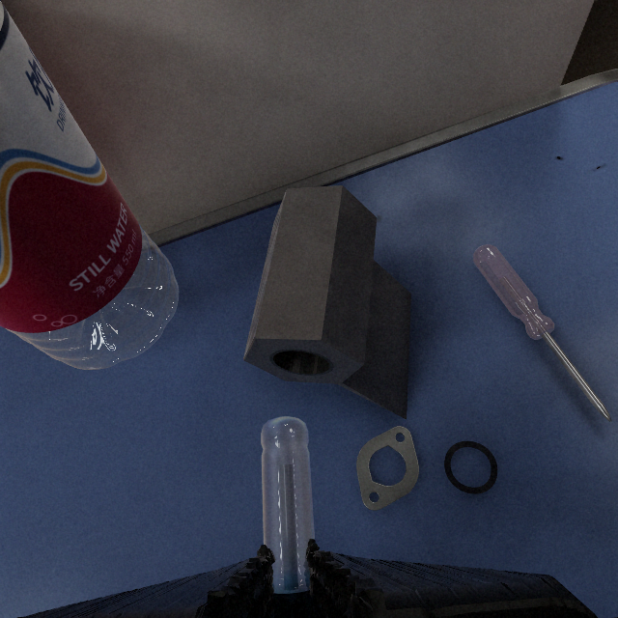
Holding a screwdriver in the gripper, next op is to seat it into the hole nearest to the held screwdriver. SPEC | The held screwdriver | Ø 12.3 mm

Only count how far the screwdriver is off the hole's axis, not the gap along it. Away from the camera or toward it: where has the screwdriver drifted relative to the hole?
Toward it
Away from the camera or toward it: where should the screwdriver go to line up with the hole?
Away from it
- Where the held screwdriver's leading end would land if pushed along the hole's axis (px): (294, 351)
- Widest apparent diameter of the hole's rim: 57 px
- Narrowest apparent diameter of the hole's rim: 22 px
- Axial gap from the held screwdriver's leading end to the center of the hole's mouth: 18.9 mm
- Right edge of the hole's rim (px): (329, 367)
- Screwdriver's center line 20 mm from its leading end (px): (287, 498)
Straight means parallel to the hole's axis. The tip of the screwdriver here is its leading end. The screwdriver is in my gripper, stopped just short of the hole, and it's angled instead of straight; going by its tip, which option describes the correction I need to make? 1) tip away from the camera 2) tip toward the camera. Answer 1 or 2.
1
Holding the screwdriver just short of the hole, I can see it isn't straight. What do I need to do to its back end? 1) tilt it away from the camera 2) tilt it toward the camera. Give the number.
2
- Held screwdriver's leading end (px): (283, 417)
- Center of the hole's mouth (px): (301, 363)
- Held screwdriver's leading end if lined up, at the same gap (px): (291, 425)
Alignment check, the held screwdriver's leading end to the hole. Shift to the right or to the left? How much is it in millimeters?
2.4 mm right
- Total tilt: 14°
